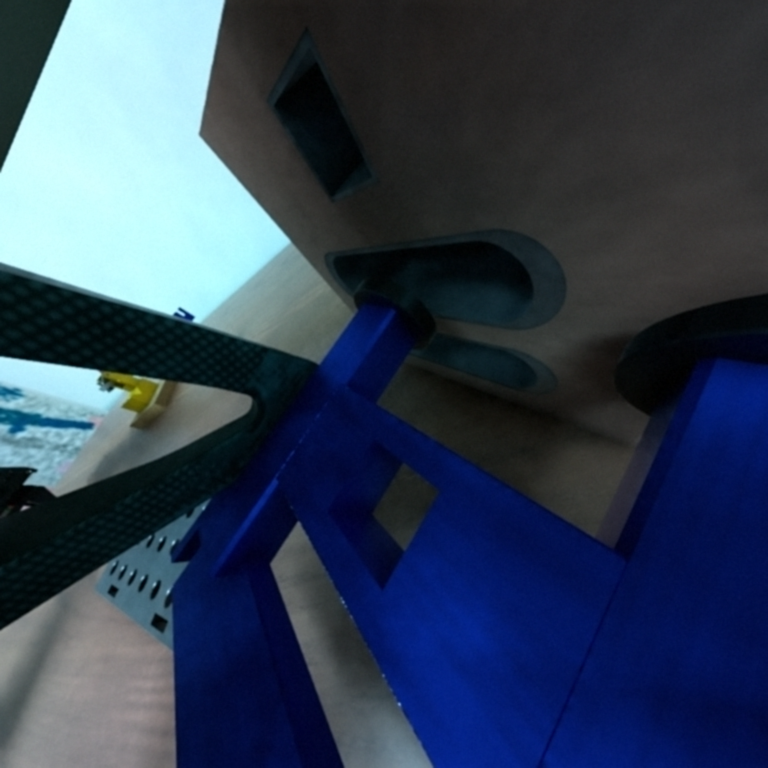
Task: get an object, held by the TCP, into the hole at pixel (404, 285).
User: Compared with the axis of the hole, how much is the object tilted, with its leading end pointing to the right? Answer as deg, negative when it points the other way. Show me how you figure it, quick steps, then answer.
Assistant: Leading end at (504, 327)
50 mm back along its center line: (337, 605)
If it were straight, that would be at (331, 603)
The difference has a component of 7.3 px to the right
At about 7.01 px/mm, that's 7.3 / 7.01 = 1.0 mm
Its tail end leans asin(1.0 / 50) = 1° that way, so its leading end points to the left
=> -1

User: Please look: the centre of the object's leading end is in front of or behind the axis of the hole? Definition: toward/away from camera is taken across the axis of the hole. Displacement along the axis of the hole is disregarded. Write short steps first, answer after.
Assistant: Leading end at (504, 327), hole at (404, 285)
Gap along the axis ≈ 15.7 mm
Pushed straight in, it lands at (546, 260)
Its miss has a component of 93.7 px toward the viewer
Scale that way ≈ 2.77 px/mm
Offset = 93.7 / 2.77 = 33.8 mm
=> In front

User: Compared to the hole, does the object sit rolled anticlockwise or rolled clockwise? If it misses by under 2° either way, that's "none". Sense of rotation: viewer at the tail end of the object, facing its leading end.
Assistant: none

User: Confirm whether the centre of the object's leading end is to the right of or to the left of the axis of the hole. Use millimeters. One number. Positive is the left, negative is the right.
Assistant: -24.1
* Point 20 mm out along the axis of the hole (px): (369, 332)
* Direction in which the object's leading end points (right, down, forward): [0.55, -0.83, 0.13]
